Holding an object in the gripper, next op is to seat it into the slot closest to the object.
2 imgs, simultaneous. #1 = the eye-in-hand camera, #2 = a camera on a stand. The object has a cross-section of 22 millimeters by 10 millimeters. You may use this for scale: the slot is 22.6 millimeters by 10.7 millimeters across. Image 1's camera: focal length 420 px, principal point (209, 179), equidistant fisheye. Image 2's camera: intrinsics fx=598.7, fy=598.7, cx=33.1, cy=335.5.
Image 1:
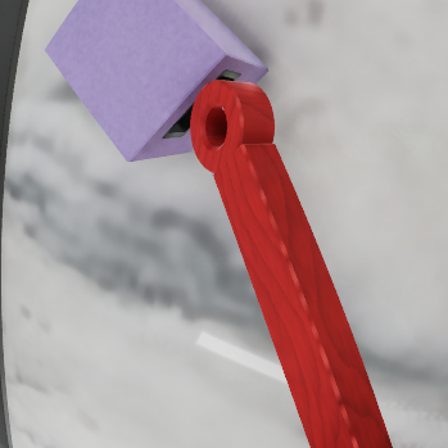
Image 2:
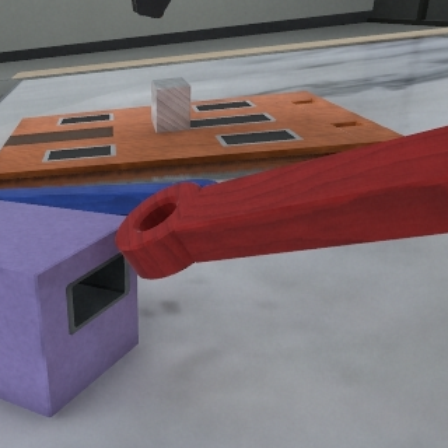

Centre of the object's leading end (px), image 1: (215, 91)
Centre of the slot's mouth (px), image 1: (201, 105)
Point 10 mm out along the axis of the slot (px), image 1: (224, 131)
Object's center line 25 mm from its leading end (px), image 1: (250, 177)
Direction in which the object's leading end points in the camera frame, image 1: [-0.31, -0.87, 0.38]
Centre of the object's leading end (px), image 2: (133, 237)
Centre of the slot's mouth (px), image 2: (100, 289)
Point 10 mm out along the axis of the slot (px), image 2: (136, 297)
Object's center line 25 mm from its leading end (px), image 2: (218, 221)
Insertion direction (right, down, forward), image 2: [-0.78, -0.23, 0.59]
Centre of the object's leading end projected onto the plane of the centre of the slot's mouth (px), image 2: (118, 234)
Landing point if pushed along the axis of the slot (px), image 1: (205, 80)
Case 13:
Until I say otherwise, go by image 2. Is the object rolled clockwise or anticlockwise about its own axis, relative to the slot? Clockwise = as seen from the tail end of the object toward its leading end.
Anticlockwise
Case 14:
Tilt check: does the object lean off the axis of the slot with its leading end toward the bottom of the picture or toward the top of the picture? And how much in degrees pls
12° down
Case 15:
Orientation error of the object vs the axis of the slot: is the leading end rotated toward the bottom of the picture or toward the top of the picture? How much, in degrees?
12° down
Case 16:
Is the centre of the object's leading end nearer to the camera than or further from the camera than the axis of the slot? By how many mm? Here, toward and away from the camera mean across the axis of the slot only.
3.3 mm further
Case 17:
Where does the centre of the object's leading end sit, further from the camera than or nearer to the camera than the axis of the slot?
Further
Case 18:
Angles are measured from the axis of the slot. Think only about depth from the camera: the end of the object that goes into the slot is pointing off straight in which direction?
Away from the camera
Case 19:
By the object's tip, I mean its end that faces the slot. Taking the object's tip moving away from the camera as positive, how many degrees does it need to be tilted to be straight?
-19°
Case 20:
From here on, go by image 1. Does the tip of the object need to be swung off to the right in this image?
No.
